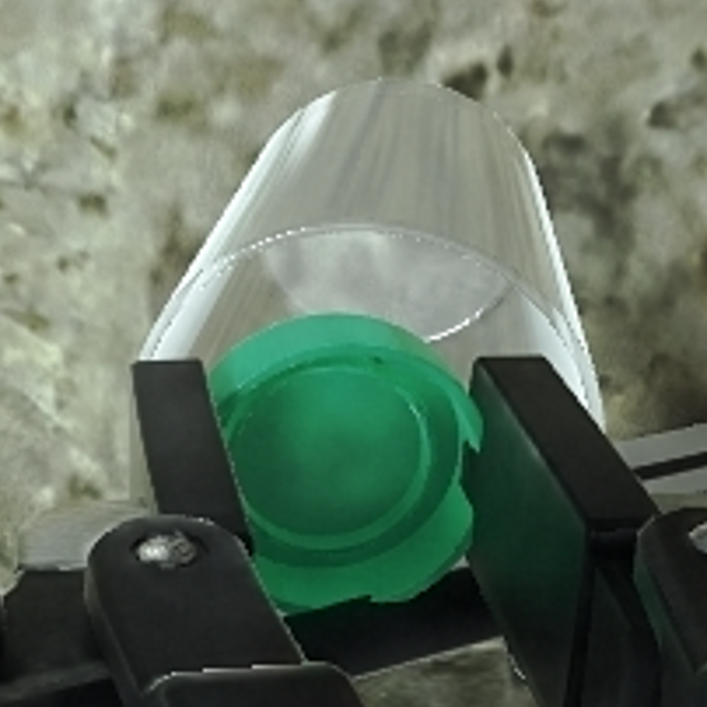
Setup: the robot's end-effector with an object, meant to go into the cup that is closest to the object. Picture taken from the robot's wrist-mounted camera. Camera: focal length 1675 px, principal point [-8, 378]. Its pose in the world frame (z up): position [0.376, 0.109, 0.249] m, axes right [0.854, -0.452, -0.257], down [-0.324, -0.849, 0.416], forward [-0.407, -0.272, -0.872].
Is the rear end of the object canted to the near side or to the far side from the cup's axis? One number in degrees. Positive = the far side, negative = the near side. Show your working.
Leading end at [324, 446]
10 mm back along its center line: [341, 489]
If it were straight, that would be at [315, 492]
The difference has a component of 5.9 px to the near side
At about 8.96 px/mm, that's 5.9 / 8.96 = 0.7 mm
Its rear end leans asin(0.7 / 10) = 4° that way, so its leading end points to the far side
Answer: -4

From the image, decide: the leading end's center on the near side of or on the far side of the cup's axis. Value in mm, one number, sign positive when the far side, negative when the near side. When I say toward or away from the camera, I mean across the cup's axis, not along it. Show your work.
Leading end at [324, 446], cup at [357, 441]
Gap along the axis ≈ 16.3 mm
Pushed straight in, it lands at [336, 380]
Its miss has a component of 57.5 px to the near side
Scale that way ≈ 7.99 px/mm
Offset = 57.5 / 7.99 = 7.2 mm
Answer: -7.2

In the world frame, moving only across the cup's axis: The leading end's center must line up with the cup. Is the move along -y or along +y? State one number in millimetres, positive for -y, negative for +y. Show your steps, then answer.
Move right ≈ 3.4 mm, along [0.86, -0.52, 0.00]
Move to the far side ≈ 7.2 mm, along [-0.52, -0.86, 0.00]
y: 3.4 × -0.52 + 7.2 × -0.86 = -8.0 mm
Answer: 8.0

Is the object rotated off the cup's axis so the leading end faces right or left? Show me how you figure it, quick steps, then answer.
Leading end at [324, 446]
10 mm back along its center line: [341, 489]
If it were straight, that would be at [315, 492]
The difference has a component of 25.1 px right
At about 10.44 px/mm, that's 25.1 / 10.44 = 2.4 mm
Its rear end leans asin(2.4 / 10) = 14° that way, so its leading end points left
Answer: left

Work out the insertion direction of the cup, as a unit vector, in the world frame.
[0.00, 0.00, -1.00]

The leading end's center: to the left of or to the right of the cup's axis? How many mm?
3.4 mm left

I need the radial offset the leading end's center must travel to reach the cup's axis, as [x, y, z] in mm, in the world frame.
[-0.9, -7.9, 0.0]

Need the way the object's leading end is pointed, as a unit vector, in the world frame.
[-0.24, 0.07, -0.97]

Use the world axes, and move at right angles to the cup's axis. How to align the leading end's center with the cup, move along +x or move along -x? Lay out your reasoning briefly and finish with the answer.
Move right ≈ 3.4 mm, along [0.86, -0.52, 0.00]
Move to the far side ≈ 7.2 mm, along [-0.52, -0.86, 0.00]
x: 3.4 × 0.86 + 7.2 × -0.52 = -0.8 mm
Answer: -x
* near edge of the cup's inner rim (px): [392, 235]
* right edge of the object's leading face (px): [469, 456]
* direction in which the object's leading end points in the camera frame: [0.01, -0.38, 0.92]
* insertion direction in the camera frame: [0.26, -0.42, 0.87]
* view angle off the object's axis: 27°
